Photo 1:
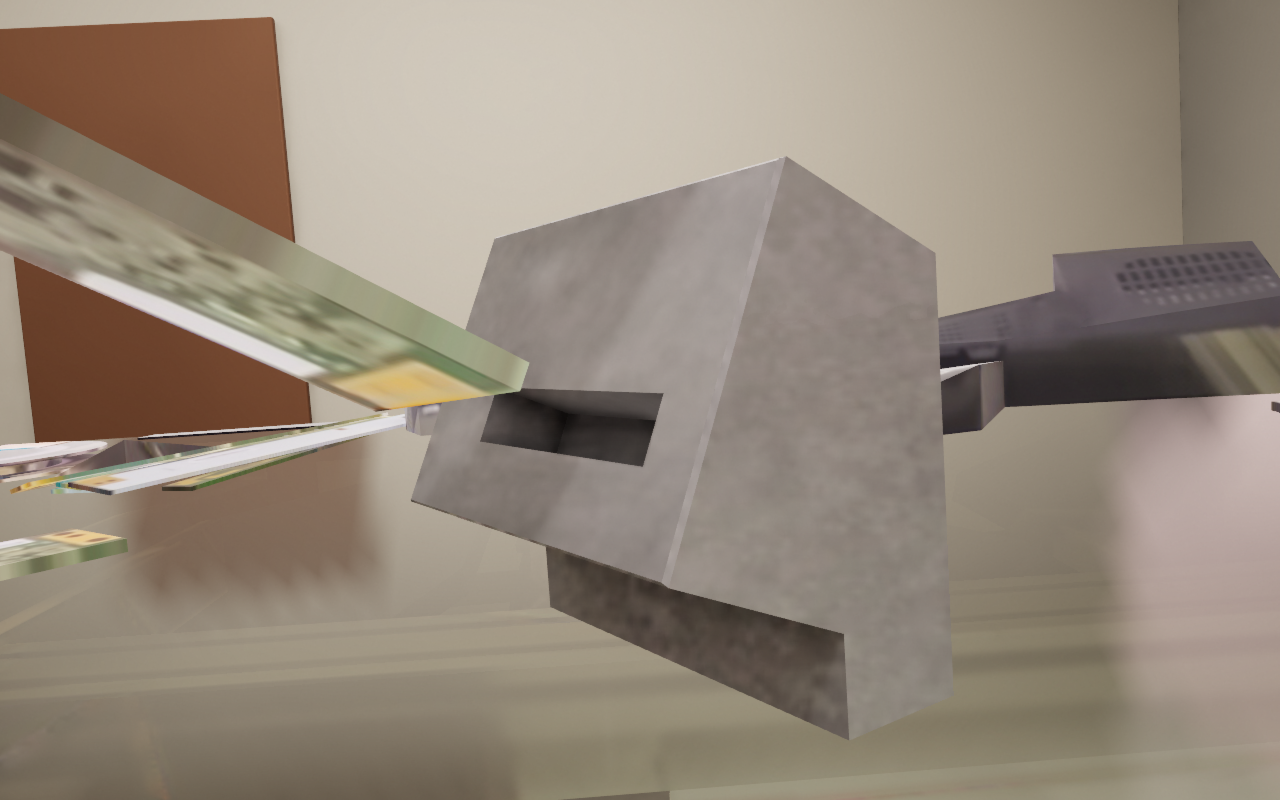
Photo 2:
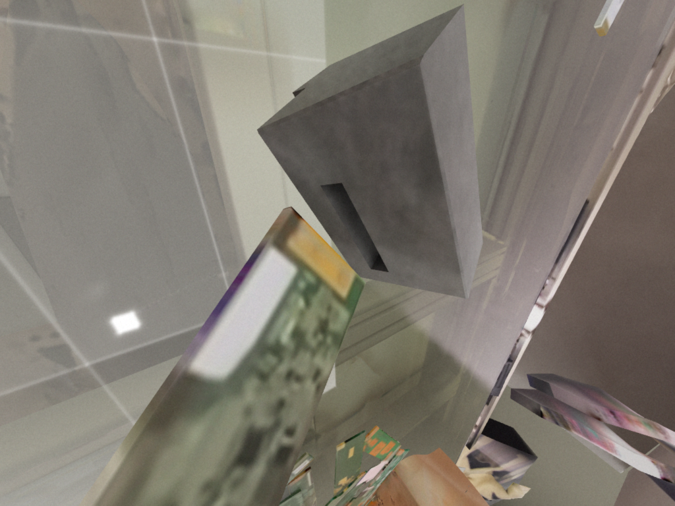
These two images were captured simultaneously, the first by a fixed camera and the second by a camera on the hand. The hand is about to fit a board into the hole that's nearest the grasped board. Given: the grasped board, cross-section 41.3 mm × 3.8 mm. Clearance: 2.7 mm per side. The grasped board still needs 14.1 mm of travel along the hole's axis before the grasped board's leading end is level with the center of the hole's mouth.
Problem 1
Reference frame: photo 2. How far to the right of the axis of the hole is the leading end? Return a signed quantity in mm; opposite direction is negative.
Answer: -5.8
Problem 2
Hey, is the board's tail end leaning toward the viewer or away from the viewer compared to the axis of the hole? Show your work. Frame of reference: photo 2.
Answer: Leading end at (330,249)
50 mm back along its center line: (245,418)
If it were straight, that would be at (230,408)
The difference has a component of 2.1 px toward the viewer
At about 1.24 px/mm, that's 2.1 / 1.24 = 1.7 mm
Its tail end leans asin(1.7 / 50) = 2° that way, so its leading end points away from the viewer
Answer: Toward
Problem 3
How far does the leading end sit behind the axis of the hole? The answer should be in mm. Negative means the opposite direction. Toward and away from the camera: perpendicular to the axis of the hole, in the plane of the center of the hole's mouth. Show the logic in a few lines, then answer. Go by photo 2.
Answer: Photo 2: leading end at (330,249), hole at (359,234)
Photo 1: leading end at (446,391), hole at (558,420)
Let g be the gap along the axis, d the offset away from photo 2's camera, and s the offset to the right in photo 2
s ≈ -5.8 mm
In photo 2 it looks 9.1 mm out along the axis: 0.84 g + 0.54 d + 0.02 s = 9.1
In photo 1 it looks 16.0 mm out along the axis: 0.88 g - 0.37 d - 0.29 s = 16.0
Solving: g = 14.2 mm, d = -5.0 mm
Answer: -5.0
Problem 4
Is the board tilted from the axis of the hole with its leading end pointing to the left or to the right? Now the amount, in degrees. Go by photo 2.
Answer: 5° left
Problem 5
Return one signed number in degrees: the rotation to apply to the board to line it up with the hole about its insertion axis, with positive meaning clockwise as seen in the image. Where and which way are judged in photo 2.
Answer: 7
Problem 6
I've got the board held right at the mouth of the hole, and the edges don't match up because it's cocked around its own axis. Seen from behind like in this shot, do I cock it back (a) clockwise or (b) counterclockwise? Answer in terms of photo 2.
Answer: a
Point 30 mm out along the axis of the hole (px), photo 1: (355,348)
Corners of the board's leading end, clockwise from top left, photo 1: (389,391), (529,362), (520,391), (380,413)
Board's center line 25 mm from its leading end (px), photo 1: (274,311)
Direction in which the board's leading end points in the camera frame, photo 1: [0.73, 0.39, 0.55]
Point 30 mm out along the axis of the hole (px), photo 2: (319,302)
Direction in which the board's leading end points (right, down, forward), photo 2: [0.38, -0.80, 0.47]
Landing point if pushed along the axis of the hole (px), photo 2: (349,220)
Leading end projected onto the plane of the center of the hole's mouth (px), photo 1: (532,421)
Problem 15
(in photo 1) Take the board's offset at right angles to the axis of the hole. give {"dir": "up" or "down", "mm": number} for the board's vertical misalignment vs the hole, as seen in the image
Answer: {"dir": "down", "mm": 1.4}
